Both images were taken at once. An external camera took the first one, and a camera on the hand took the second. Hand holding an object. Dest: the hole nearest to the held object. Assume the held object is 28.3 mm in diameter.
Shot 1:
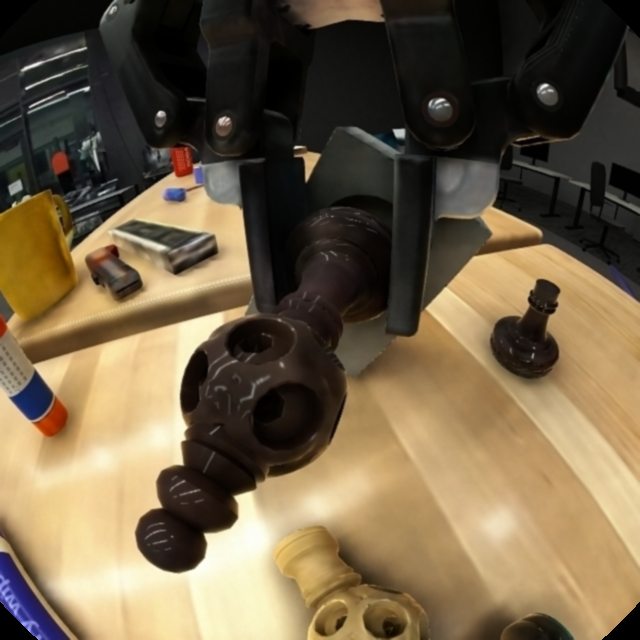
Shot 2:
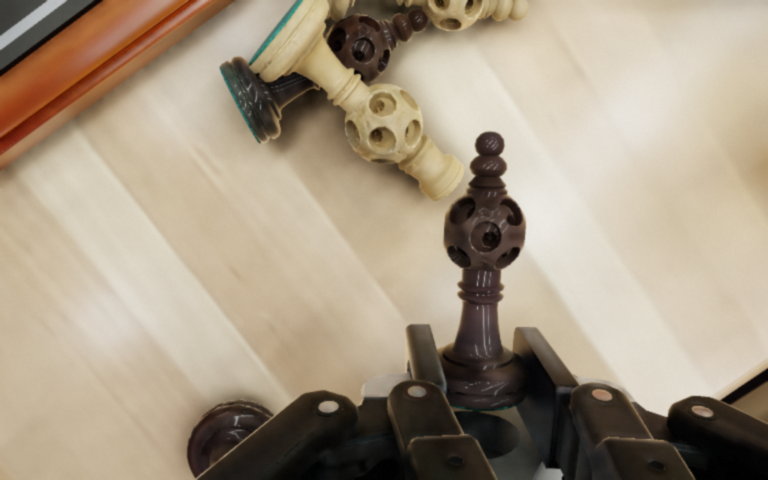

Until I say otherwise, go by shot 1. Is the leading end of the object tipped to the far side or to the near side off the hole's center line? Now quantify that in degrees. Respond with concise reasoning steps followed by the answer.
Leading end at [346, 260]
50 mm back along its center line: [245, 432]
If it were straight, that would be at [266, 445]
The difference has a component of 2.4 px to the near side
At about 3.23 px/mm, that's 2.4 / 3.23 = 0.7 mm
Its tail end leans asin(0.7 / 50) = 1° that way, so its leading end points to the far side
Answer: 1° to the far side
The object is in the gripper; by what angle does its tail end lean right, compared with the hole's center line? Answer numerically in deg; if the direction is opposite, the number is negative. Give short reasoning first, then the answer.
Leading end at [346, 260]
50 mm back along its center line: [245, 432]
If it were straight, that would be at [266, 445]
The difference has a component of 24.3 px left
At about 8.26 px/mm, that's 24.3 / 8.26 = 2.9 mm
Its tail end leans asin(2.9 / 50) = 3° that way, so its leading end points right
Answer: -3
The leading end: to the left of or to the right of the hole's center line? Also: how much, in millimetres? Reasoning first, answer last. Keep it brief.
Leading end at [346, 260], hole at [364, 244]
Gap along the axis ≈ 13.2 mm
Pushed straight in, it lands at [354, 241]
Its miss has a component of 10.2 px left
Scale that way ≈ 3.52 px/mm
Offset = 10.2 / 3.52 = 2.9 mm
Answer: 2.9 mm left
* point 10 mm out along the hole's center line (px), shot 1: [359, 259]
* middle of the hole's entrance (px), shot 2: [465, 433]
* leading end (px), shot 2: [475, 388]
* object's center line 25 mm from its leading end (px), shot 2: [479, 300]
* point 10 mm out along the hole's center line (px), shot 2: [465, 399]
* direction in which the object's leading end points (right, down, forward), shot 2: [-0.01, 0.99, 0.17]
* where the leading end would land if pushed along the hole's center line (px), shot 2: [476, 434]
